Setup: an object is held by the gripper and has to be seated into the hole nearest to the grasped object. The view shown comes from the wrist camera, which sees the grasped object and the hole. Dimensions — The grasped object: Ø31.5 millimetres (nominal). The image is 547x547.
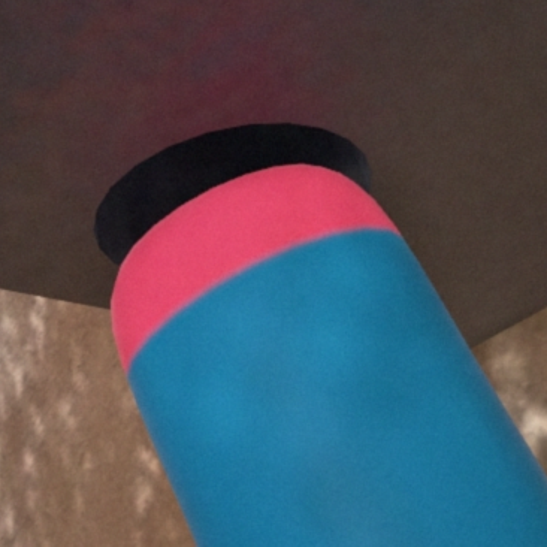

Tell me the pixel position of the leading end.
[228, 232]
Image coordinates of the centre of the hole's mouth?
[235, 211]
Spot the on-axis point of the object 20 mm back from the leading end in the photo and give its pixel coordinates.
[313, 401]
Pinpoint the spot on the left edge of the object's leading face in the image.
[112, 287]
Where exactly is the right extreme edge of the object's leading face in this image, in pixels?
[339, 180]
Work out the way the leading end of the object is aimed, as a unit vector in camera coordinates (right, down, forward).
[-0.42, -0.76, 0.49]
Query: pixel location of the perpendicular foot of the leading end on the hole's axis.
[243, 244]
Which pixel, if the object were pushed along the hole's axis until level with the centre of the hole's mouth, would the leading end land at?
[220, 198]
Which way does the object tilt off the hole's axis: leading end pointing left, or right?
left
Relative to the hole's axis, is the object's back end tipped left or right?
right
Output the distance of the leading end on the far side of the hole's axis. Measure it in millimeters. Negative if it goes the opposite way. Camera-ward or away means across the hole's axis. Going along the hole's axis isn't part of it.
-3.4
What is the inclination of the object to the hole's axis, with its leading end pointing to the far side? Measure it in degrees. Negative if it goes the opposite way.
-5
